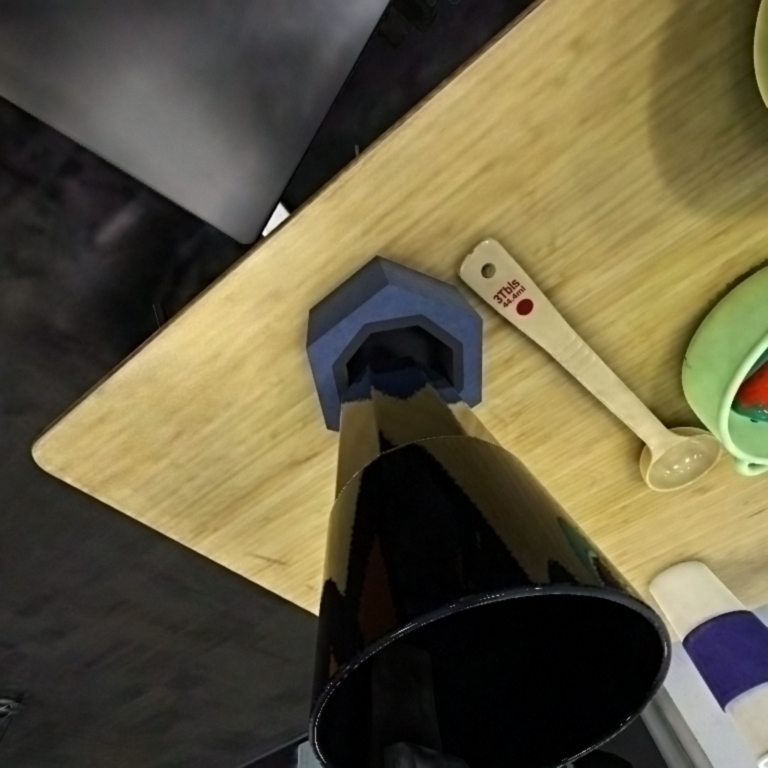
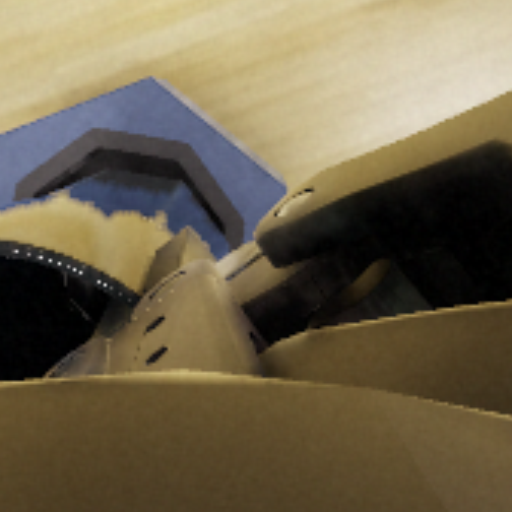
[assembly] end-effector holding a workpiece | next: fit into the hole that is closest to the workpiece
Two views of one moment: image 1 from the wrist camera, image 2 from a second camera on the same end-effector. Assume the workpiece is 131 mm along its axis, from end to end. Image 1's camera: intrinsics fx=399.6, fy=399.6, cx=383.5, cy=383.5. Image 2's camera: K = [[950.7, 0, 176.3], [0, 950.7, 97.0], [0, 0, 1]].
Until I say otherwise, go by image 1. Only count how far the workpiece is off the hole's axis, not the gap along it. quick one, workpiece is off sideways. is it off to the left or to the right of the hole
to the left
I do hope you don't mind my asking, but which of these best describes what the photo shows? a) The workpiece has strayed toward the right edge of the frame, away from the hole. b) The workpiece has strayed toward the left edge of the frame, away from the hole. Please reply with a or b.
b
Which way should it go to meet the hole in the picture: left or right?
Right
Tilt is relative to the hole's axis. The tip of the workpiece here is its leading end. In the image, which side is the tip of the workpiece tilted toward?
Left
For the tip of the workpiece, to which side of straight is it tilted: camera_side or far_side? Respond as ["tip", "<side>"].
["tip", "far_side"]
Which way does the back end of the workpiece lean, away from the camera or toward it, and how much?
Toward the camera, 5.5 degrees.
